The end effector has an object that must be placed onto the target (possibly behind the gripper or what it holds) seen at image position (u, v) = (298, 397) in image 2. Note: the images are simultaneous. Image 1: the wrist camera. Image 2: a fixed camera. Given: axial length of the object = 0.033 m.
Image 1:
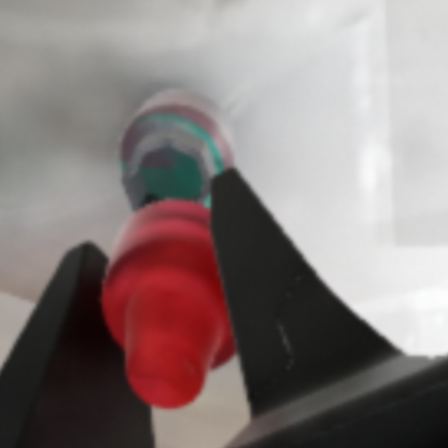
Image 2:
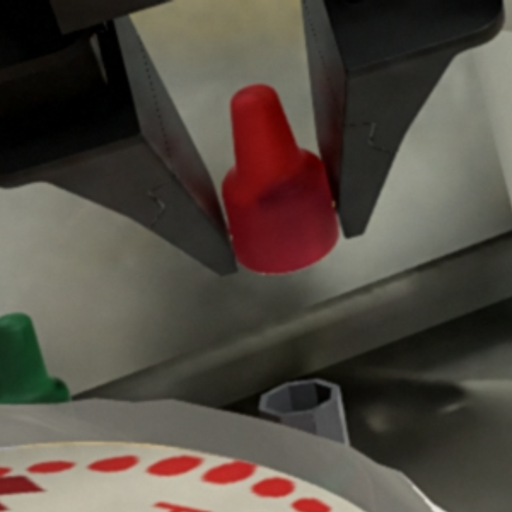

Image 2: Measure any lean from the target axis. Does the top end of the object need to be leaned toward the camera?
No
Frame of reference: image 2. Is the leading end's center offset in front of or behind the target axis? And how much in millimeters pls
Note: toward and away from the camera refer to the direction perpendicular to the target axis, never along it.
in front, 7.1 mm
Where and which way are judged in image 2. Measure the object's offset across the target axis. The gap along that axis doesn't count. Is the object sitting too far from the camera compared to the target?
No
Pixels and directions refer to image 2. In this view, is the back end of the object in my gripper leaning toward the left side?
Yes
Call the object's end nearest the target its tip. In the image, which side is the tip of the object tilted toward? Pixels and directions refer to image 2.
Right
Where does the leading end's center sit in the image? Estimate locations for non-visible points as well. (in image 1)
(184, 262)
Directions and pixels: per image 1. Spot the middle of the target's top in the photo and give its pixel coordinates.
(166, 183)
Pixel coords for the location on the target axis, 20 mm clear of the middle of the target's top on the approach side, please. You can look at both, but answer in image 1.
(154, 208)
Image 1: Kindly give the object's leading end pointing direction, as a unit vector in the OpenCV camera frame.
[0.10, -0.36, 0.93]
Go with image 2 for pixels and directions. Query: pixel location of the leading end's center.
(288, 247)
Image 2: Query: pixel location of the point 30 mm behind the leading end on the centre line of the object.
(250, 111)
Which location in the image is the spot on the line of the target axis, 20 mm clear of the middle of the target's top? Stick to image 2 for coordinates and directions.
(282, 306)
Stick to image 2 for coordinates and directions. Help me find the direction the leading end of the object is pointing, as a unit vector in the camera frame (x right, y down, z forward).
[0.26, 0.79, 0.56]
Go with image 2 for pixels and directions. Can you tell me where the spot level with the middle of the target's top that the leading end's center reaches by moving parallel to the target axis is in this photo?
(318, 409)
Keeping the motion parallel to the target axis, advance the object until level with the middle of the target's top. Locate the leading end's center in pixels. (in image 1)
(200, 208)
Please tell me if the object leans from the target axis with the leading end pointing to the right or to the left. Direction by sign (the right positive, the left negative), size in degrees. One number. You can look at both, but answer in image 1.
+1
